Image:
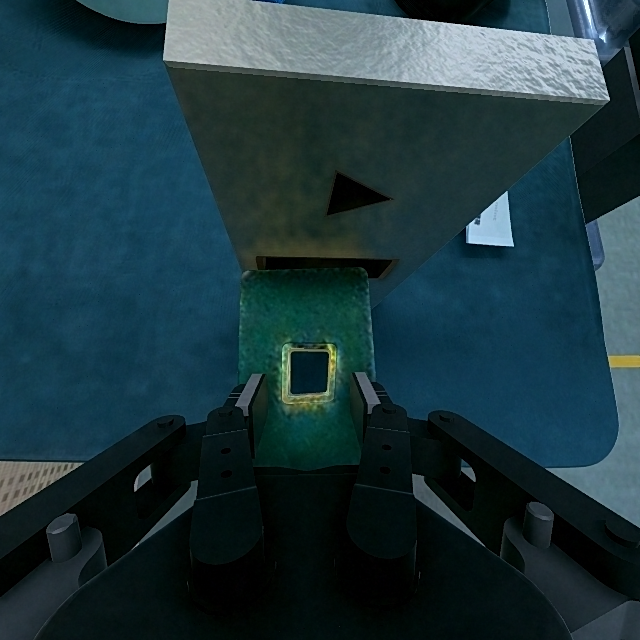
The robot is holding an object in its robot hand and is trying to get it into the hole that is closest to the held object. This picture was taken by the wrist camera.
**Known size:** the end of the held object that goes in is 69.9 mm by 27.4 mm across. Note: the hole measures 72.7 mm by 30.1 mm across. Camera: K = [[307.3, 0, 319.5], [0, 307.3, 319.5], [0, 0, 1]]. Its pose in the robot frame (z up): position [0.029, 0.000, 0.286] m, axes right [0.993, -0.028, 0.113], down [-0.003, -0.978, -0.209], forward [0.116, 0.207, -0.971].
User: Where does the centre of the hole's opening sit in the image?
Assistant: (325, 268)
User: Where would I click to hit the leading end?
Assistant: (305, 274)
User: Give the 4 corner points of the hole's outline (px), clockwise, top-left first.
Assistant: (262, 257), (393, 260), (377, 278), (265, 276)
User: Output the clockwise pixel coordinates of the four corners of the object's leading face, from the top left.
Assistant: (243, 268), (365, 265), (358, 280), (253, 282)
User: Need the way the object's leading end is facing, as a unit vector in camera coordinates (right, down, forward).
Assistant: [-0.03, -0.99, 0.16]
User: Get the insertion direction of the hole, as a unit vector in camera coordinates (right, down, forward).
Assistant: [-0.03, -0.98, 0.21]
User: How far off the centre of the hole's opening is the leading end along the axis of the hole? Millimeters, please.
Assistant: 4.2 mm
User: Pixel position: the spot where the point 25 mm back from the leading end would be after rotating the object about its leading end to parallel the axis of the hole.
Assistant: (306, 316)
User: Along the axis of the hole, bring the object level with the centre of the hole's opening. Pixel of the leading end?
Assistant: (305, 268)
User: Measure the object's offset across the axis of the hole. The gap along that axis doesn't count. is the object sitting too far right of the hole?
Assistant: no
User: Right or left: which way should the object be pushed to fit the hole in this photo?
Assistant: It should be pushed to the right.
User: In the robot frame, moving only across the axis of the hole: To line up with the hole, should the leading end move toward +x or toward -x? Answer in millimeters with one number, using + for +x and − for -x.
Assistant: 12.4
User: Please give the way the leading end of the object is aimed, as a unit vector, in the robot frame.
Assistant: [-0.01, 1.00, 0.05]
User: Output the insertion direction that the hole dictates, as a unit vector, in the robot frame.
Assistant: [0.00, 1.00, 0.00]
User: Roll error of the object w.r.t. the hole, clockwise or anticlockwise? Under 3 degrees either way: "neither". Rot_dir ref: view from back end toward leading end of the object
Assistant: anticlockwise
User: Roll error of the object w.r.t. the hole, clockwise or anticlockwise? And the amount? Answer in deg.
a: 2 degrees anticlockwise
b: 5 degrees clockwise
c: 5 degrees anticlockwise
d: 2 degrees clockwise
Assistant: c
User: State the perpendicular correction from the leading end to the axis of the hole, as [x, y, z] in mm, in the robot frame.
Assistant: [12.4, 0.0, -0.8]
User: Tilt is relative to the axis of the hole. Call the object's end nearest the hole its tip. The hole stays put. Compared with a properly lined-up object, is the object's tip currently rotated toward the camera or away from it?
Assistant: The tip is rotated 3° toward the camera.
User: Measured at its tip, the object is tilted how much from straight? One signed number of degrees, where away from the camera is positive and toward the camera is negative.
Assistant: -3°
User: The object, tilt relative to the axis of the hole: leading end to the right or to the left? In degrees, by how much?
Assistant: 0 degrees
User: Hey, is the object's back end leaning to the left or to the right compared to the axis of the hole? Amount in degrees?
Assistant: 0 degrees
